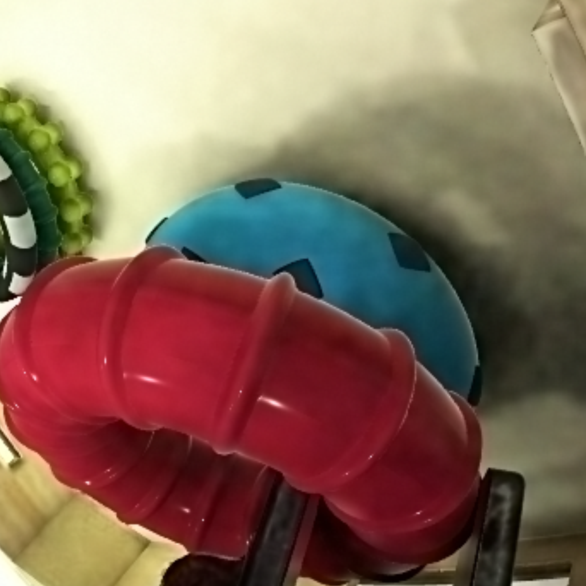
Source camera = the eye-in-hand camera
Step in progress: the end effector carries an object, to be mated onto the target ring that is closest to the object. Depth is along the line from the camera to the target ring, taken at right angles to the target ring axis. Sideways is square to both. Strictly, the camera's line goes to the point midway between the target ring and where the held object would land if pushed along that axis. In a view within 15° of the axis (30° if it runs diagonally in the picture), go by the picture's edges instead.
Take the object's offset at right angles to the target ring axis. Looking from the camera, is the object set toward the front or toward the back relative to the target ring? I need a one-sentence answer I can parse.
It is set toward the front.

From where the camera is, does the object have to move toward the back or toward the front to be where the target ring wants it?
back

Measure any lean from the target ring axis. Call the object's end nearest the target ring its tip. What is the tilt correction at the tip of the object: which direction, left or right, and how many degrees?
Right, 14°

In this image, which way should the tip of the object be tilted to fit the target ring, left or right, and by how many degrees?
Right, 14 degrees

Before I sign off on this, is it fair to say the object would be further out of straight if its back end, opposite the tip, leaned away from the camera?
Yes

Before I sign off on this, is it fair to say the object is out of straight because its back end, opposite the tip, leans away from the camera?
Yes

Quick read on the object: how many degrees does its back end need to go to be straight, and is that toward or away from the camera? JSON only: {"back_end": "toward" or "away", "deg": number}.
{"back_end": "toward", "deg": 11}
